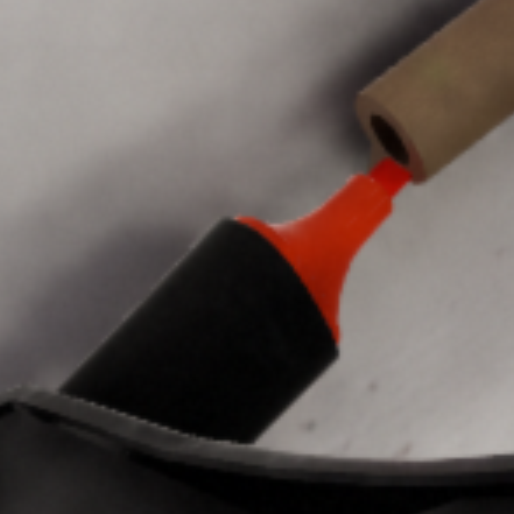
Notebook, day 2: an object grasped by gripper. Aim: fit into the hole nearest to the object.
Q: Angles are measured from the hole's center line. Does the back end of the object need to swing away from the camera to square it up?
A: Yes
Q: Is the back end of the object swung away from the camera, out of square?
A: No
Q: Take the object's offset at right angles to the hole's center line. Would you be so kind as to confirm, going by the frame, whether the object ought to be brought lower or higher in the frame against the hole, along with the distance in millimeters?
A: Higher, 4 mm
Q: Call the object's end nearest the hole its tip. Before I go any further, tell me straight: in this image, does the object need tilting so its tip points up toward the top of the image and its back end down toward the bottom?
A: No
